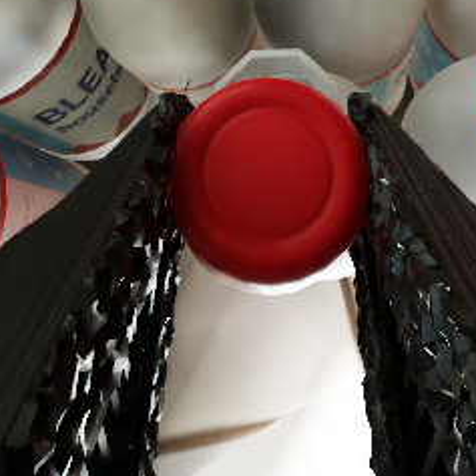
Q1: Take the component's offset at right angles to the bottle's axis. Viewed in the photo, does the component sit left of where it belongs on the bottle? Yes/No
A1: Yes

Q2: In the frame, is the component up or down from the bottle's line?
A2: It's down from the line in the frame.

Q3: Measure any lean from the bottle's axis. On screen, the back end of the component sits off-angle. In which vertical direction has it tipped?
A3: Up

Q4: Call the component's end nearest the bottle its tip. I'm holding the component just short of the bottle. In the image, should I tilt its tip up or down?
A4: Up

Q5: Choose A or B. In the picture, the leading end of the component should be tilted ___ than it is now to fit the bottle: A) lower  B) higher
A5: B

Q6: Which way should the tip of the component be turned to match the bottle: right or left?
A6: Right

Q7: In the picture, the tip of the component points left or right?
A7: left
